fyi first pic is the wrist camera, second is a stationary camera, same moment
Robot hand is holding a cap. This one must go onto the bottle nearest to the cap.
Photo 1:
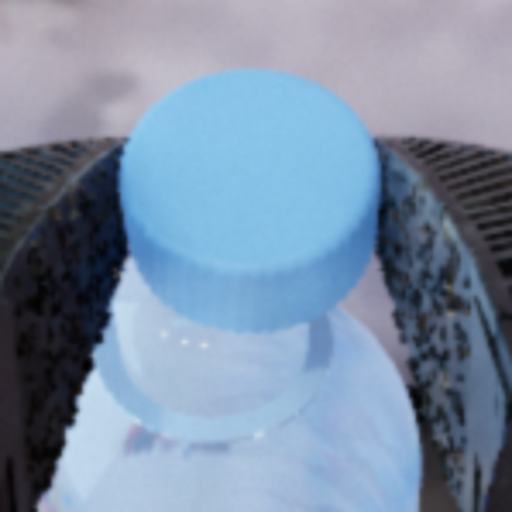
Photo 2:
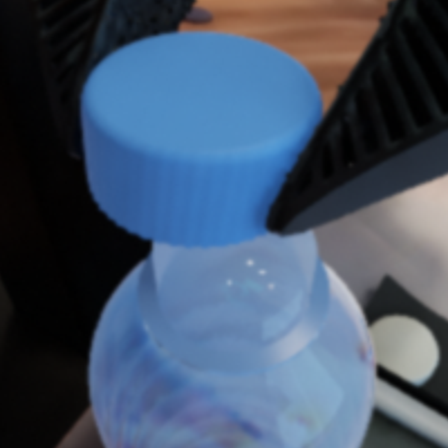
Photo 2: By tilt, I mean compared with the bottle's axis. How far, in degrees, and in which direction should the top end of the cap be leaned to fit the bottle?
3° to the left
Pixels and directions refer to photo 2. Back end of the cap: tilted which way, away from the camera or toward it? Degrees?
Away from the camera, 6°
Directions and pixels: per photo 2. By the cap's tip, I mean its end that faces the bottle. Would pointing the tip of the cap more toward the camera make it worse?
Yes
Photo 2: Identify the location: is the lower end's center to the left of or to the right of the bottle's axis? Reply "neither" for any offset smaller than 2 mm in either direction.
Left
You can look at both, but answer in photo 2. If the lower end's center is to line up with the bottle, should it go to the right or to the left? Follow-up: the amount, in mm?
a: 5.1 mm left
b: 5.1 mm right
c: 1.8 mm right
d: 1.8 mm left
b
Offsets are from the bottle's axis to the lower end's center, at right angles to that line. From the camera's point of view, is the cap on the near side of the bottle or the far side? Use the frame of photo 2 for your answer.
The far side.
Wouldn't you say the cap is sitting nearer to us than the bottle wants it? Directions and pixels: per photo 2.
No
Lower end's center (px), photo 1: [252, 227]
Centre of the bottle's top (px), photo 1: [210, 297]
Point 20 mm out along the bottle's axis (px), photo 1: [203, 200]
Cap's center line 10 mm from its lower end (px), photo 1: [249, 182]
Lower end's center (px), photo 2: [198, 168]
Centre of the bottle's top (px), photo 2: [234, 247]
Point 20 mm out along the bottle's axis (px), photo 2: [237, 152]
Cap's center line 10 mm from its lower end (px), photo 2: [201, 108]
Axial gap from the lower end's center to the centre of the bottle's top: 14.5 mm
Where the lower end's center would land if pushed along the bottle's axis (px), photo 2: [201, 235]
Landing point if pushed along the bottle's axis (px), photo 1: [254, 296]
